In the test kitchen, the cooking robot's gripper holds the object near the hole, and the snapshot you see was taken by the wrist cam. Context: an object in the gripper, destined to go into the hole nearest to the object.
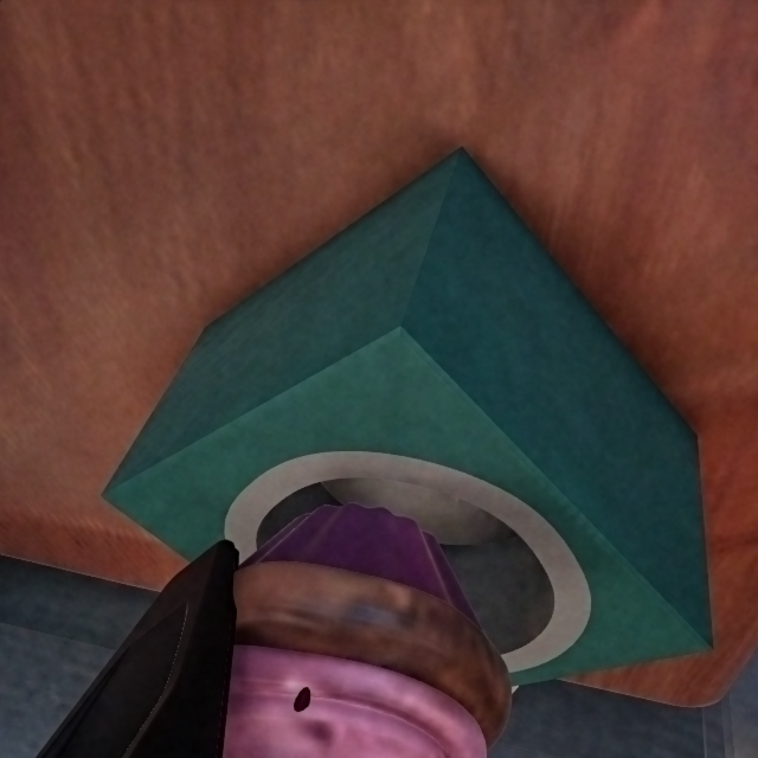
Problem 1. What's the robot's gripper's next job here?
Swing the object's back end 5° left, pivoting on its leading end. Move the object 7.7 mm right and 13.0 mm to the far side. Then guide it straight in.
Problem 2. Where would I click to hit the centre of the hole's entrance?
[401, 579]
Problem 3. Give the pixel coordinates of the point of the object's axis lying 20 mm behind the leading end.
[345, 653]
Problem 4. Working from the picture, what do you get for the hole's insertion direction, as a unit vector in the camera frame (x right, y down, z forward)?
[0.23, -0.67, 0.71]
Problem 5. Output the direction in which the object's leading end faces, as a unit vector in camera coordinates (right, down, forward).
[0.16, -0.69, 0.71]
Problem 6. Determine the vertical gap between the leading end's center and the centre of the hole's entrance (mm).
3.7
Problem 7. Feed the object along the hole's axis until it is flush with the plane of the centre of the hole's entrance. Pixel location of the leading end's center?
[371, 529]
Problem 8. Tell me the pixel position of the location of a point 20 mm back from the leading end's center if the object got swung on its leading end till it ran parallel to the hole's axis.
[335, 650]
